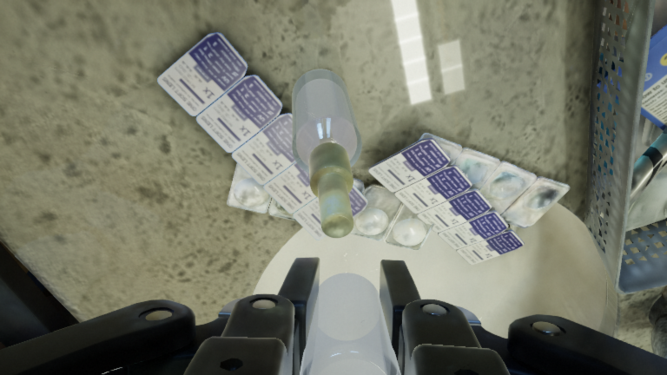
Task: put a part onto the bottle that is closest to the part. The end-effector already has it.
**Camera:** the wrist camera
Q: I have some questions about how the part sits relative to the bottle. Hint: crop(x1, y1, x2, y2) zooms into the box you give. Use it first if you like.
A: crop(220, 125, 470, 375)
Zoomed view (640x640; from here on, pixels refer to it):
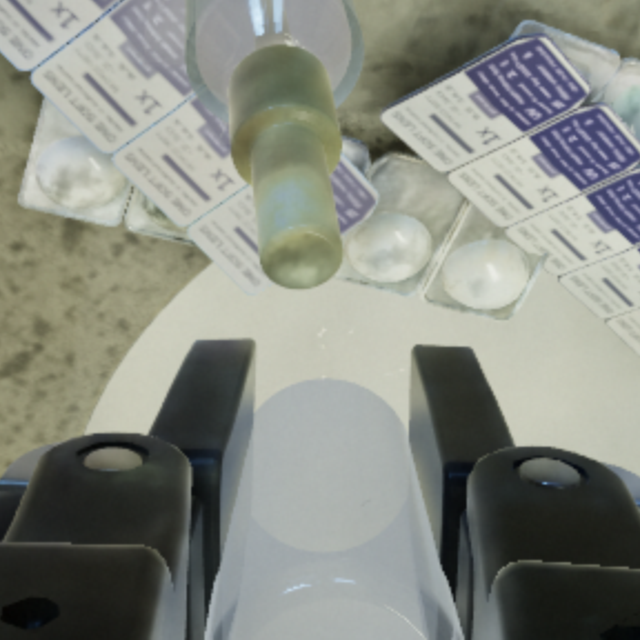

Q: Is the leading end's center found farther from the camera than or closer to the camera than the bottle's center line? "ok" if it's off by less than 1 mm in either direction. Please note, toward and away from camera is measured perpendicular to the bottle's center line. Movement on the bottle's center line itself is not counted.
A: farther

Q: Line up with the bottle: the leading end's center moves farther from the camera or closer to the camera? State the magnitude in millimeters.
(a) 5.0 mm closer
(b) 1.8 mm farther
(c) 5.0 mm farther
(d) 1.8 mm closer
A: a

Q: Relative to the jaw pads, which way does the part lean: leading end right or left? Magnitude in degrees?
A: left, 1°

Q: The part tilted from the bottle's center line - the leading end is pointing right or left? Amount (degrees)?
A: right, 1°

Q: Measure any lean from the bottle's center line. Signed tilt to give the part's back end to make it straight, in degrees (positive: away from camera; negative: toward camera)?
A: +32°

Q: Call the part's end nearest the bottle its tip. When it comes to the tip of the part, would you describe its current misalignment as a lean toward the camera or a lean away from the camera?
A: Away
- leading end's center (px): [324, 465]
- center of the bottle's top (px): [302, 261]

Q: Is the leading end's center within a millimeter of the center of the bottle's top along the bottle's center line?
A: no
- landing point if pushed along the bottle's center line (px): [302, 288]
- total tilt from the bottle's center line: 32°
